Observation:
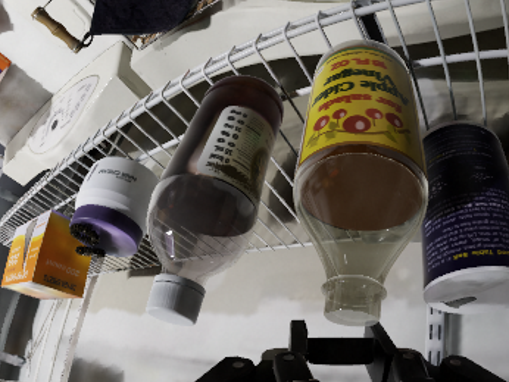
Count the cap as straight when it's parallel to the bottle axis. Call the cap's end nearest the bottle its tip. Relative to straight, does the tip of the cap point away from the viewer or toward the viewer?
toward

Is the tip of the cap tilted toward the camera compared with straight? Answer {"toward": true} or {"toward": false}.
{"toward": true}

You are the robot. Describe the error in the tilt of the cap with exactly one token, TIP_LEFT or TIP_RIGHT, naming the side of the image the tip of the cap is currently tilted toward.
TIP_LEFT

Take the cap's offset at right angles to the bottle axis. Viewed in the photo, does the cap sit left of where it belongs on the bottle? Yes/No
Yes

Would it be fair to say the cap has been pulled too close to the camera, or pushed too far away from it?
pushed

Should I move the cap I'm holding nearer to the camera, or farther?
I should move it nearer.

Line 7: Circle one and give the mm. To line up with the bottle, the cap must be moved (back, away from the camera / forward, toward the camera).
Forward, toward the camera, 10.4 mm
